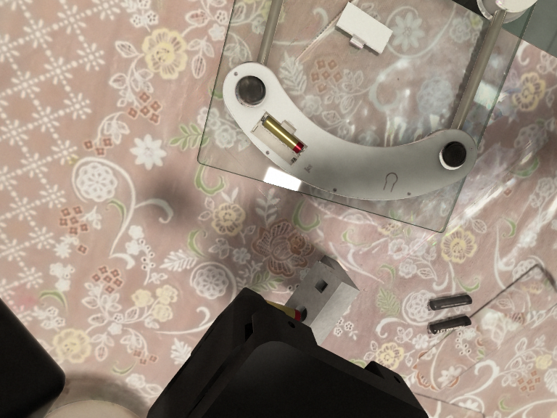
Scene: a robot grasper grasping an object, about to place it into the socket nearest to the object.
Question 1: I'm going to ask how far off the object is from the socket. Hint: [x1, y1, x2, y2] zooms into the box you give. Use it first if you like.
[260, 270, 360, 370]
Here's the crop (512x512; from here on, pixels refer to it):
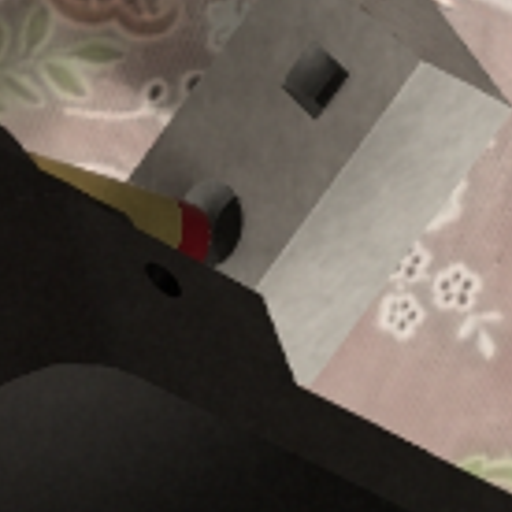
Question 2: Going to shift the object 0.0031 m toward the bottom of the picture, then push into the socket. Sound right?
Not yet. That move goes the wrong way. Tilt the object's tail end 8° nearer to the camera, pivoting on its leading end. Shift the object 0.0031 m toward the top of the picture. Then push it straight in.
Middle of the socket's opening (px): [209, 223]
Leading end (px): [194, 241]
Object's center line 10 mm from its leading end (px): [147, 227]
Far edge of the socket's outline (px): [177, 214]
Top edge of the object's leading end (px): [201, 208]
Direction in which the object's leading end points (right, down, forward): [0.73, 0.43, 0.53]
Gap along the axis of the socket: 0.0027 m
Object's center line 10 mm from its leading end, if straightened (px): [154, 230]
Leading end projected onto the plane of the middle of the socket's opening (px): [205, 244]
